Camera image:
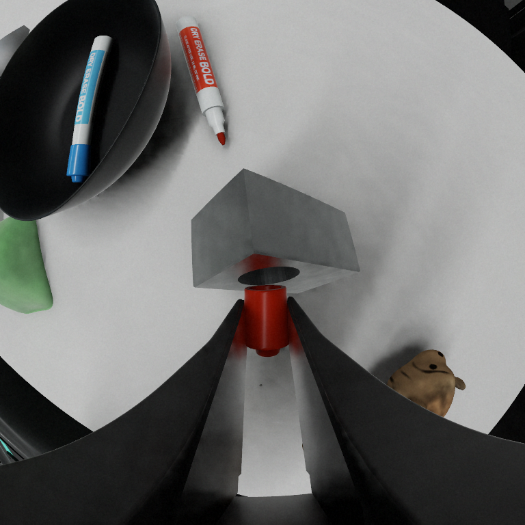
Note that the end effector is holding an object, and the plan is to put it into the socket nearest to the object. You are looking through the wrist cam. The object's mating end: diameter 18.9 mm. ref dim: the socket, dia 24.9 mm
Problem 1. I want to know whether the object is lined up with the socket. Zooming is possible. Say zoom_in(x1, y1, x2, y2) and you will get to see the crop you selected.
zoom_in(200, 250, 360, 410)
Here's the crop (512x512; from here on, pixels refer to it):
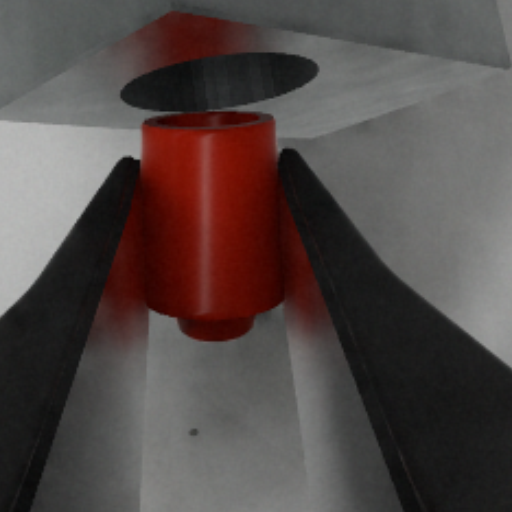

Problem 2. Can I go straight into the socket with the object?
No. Swing the object's rear end 5° right and 21° to the near side, pivoting on its leading end. Then slide it straight in.

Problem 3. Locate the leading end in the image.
(208, 119)

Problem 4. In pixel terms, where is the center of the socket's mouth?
(219, 85)

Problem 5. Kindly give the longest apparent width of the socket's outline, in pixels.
201

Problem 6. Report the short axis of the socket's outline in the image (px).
53

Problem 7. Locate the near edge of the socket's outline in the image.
(216, 55)

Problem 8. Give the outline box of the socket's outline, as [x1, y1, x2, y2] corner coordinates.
[119, 52, 319, 111]

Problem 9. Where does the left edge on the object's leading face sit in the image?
(140, 121)

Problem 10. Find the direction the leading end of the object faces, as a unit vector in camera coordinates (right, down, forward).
[-0.04, -1.00, -0.04]

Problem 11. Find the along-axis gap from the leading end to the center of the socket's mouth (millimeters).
3.7

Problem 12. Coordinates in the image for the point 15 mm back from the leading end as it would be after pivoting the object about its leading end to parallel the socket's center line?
(223, 238)

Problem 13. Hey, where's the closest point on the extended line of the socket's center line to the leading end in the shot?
(223, 114)
